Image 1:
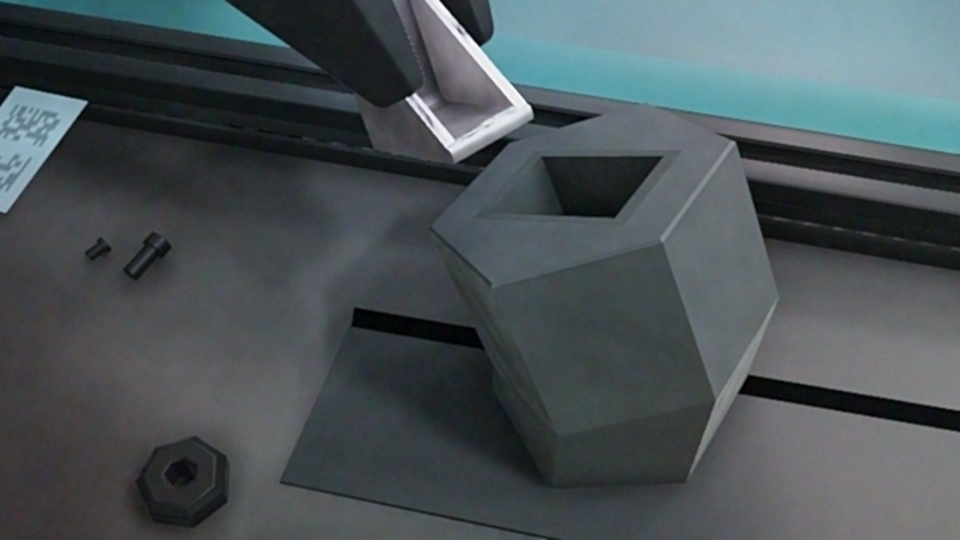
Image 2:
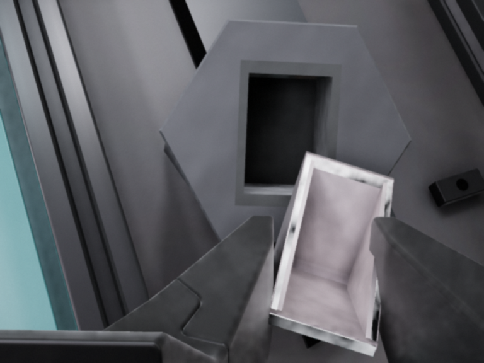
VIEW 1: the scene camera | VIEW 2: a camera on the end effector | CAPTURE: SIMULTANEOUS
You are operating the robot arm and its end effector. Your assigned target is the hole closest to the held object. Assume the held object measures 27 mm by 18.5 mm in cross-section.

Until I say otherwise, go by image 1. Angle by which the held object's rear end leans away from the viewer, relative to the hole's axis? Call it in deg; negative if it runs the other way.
6
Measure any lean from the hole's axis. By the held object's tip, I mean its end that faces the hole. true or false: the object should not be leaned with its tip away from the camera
false
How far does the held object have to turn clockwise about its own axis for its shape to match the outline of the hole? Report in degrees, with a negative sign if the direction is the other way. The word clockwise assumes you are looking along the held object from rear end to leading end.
-15
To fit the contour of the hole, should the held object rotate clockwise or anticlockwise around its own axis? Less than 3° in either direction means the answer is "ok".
Anticlockwise
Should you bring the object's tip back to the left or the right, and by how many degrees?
The right, 5°
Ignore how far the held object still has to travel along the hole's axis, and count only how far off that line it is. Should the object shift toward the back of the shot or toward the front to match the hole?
Toward the front
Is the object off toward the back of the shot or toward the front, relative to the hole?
Toward the back
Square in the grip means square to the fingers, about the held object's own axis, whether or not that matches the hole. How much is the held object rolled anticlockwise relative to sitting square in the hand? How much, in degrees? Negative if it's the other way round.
-17
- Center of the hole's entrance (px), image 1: (575,185)
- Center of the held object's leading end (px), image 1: (451,135)
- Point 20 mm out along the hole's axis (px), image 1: (540,91)
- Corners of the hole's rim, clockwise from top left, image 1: (541,156), (664,155), (614,218), (489,213)
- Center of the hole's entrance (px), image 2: (287,135)
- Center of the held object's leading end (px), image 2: (328,224)
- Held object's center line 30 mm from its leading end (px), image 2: (345,265)
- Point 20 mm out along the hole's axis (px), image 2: (302,141)
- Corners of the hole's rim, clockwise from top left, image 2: (248,72), (332,76), (325,196), (243,193)
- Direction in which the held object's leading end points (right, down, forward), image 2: [0.06, -0.14, 0.99]
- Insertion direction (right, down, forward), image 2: [-0.07, -0.14, 0.99]
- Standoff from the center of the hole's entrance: 0.0157 m
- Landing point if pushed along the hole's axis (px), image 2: (313,210)
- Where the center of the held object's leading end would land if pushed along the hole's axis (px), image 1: (482,204)
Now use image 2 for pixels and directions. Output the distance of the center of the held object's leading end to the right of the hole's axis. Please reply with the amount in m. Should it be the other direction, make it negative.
0.0064
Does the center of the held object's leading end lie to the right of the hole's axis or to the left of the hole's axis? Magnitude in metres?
Right, 0.0064 m
